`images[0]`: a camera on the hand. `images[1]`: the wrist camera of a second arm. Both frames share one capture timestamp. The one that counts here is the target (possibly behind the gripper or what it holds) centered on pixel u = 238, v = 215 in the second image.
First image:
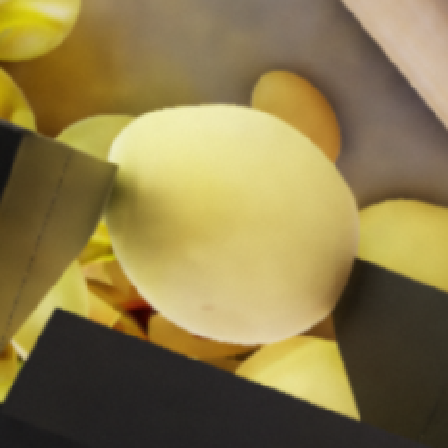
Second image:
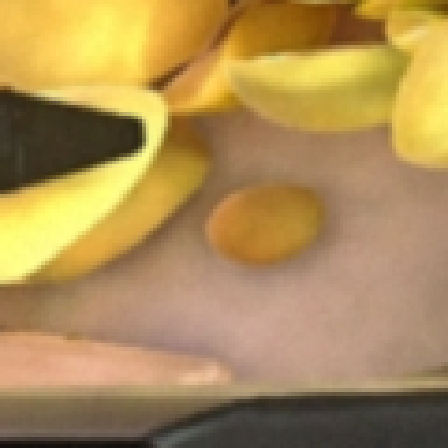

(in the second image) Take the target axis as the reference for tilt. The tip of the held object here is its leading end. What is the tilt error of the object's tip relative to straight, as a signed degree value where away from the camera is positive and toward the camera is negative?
-14°
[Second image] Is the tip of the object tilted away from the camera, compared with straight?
No
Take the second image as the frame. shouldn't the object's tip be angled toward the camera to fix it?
no
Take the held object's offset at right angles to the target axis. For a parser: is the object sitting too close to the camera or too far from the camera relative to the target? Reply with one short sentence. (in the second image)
It is too close to the camera.
